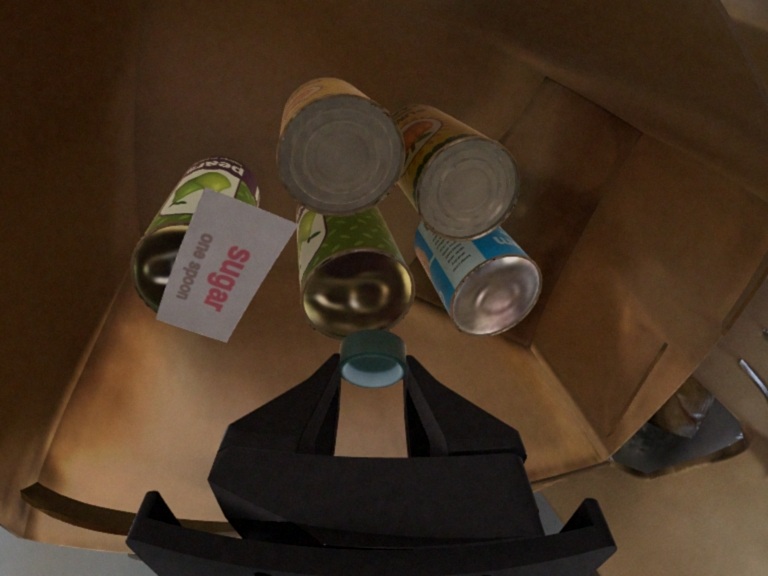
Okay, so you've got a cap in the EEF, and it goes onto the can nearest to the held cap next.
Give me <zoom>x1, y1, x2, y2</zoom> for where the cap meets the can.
<zoom>250, 190, 450, 390</zoom>
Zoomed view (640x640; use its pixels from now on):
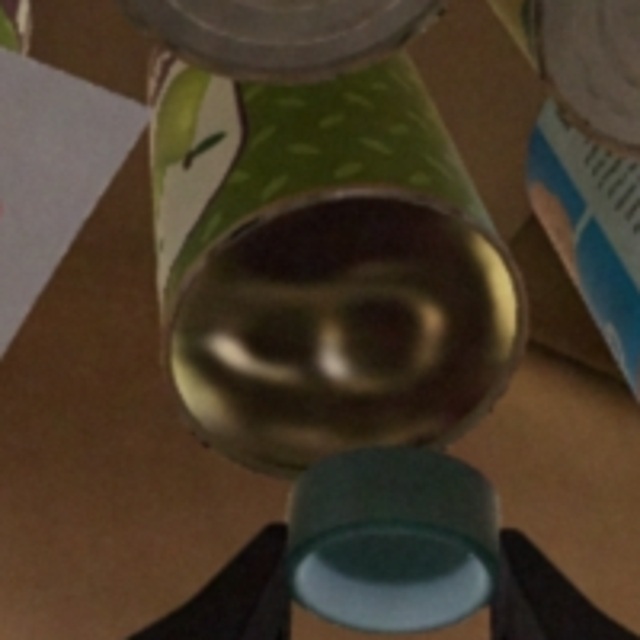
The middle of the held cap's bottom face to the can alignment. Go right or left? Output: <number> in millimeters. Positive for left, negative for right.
0.2
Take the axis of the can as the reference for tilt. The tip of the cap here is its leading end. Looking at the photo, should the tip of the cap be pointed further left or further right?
It should be pointed further left.
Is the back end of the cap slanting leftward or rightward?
It slants leftward.
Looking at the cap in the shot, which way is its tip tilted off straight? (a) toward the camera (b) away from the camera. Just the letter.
a
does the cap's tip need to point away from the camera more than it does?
yes
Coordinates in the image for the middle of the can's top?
(346, 344)
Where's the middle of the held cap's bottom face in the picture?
(393, 509)
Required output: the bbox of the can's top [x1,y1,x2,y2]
[171, 193, 516, 471]
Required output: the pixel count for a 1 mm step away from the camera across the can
5.1
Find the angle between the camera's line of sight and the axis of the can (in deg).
39
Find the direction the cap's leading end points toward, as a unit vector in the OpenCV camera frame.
[0.00, -0.72, 0.69]
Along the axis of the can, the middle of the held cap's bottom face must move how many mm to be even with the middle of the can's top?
35.3 mm
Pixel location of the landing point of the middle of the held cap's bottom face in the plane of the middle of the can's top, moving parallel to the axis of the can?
(348, 345)
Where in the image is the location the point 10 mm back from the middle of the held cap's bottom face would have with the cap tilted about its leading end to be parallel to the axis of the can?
(409, 565)
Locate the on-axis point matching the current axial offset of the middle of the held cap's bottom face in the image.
(391, 508)
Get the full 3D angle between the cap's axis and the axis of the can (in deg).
15
